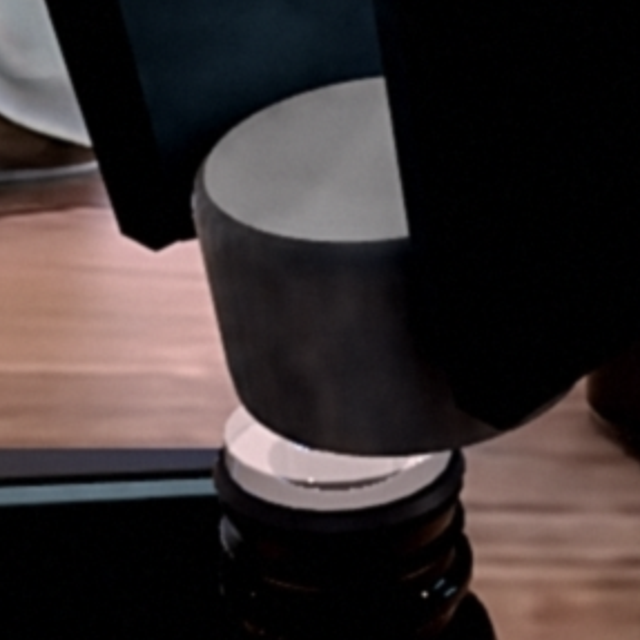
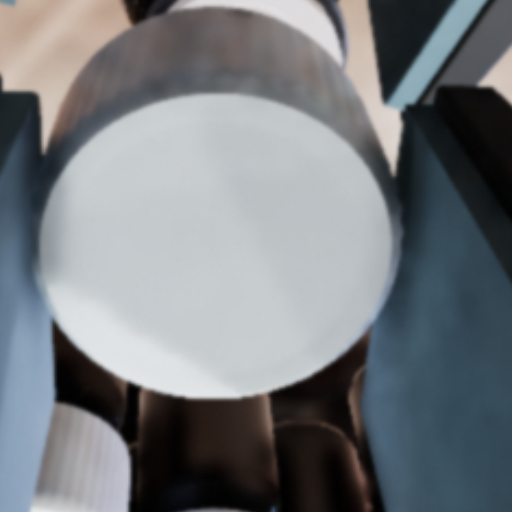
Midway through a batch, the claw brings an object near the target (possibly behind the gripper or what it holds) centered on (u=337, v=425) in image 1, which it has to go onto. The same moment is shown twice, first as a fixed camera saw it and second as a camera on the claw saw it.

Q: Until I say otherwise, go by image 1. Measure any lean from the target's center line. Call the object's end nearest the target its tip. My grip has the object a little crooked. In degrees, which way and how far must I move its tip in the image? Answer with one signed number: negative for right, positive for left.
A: 6°
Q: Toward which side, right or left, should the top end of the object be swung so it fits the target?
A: right
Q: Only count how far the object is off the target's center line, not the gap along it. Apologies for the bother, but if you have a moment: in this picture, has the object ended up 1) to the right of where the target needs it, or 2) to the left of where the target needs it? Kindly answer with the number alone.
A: 1
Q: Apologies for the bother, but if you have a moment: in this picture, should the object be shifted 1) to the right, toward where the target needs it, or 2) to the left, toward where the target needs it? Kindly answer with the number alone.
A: 2
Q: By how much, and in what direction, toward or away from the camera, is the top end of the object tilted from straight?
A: 7° toward the camera
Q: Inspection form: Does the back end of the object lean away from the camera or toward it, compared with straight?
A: The back end leans 7° toward the camera.
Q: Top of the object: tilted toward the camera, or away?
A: Toward
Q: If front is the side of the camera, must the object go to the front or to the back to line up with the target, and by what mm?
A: To the front, 1 mm.
